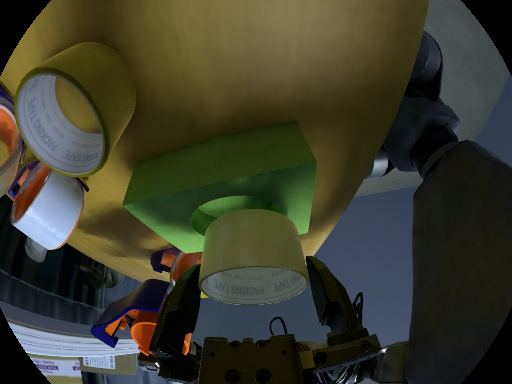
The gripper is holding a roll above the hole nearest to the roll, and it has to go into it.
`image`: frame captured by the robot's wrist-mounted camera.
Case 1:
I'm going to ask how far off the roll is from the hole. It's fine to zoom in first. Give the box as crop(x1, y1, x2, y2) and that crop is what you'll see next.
crop(100, 110, 320, 330)
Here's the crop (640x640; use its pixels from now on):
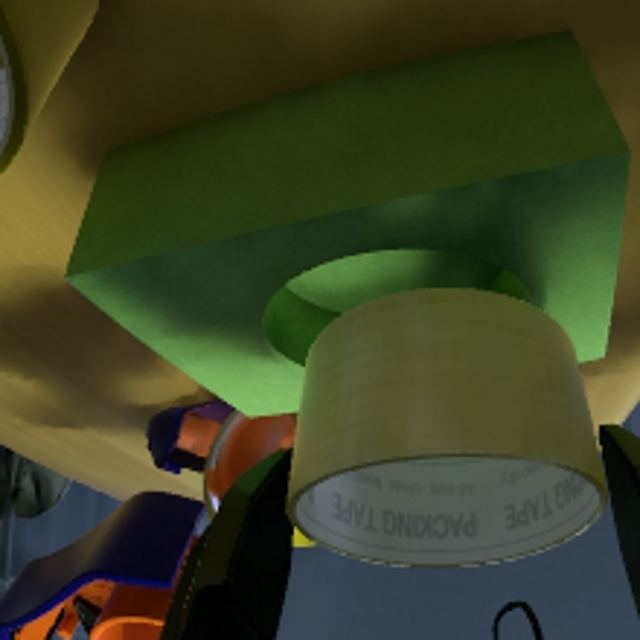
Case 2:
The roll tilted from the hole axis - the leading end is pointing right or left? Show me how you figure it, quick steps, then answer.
Leading end at (442, 382)
30 mm back along its center line: (446, 473)
If it were straight, that would be at (454, 480)
The difference has a component of 8.3 px left
At about 3.74 px/mm, that's 8.3 / 3.74 = 2.2 mm
Its tail end leans asin(2.2 / 30) = 4° that way, so its leading end points right
Answer: right
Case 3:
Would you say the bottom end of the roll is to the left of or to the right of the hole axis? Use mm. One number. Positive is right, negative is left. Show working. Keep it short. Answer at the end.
Leading end at (442, 382), hole at (398, 328)
Gap along the axis ≈ 17.5 mm
Pushed straight in, it lands at (435, 330)
Its miss has a component of 36.8 px right
Scale that way ≈ 3.27 px/mm
Offset = 36.8 / 3.27 = 11.3 mm
Answer: 11.3
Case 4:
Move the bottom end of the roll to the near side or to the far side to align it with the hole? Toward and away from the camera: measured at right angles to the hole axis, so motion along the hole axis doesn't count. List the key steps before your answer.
Leading end at (442, 382), hole at (398, 328)
Gap along the axis ≈ 17.5 mm
Pushed straight in, it lands at (435, 330)
Its miss has a component of 5.0 px to the far side
Scale that way ≈ 1.51 px/mm
Offset = 5.0 / 1.51 = 3.3 mm
Answer: near side
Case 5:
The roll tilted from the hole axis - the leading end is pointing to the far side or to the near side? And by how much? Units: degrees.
far side, 13°
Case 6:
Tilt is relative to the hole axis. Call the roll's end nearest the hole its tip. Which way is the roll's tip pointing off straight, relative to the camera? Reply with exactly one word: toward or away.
away
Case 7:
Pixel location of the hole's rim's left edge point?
(267, 339)
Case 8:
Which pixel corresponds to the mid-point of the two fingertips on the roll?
(442, 442)
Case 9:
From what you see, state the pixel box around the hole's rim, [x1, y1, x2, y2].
[262, 250, 531, 380]
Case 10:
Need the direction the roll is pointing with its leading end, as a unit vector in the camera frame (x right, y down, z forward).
[-0.05, -0.64, 0.76]
